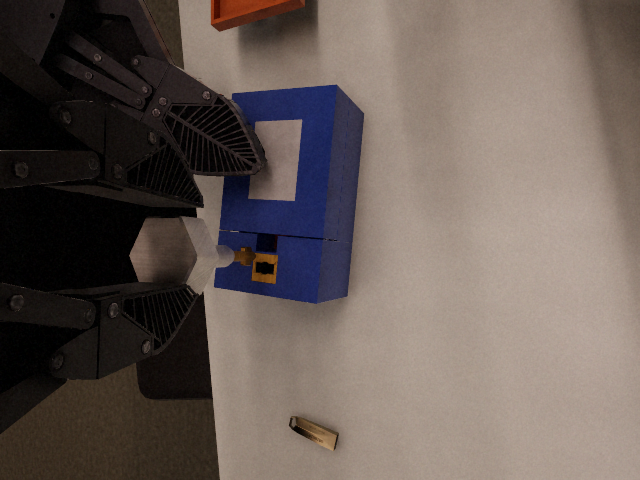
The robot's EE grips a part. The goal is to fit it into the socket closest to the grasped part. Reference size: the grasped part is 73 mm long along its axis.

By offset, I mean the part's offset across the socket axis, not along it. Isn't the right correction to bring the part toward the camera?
Yes
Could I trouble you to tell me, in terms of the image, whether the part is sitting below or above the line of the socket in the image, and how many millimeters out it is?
Above, 7.5 mm
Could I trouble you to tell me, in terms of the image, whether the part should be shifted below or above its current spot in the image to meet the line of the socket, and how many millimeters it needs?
Below, 7.5 mm
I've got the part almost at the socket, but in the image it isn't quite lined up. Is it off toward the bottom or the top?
top
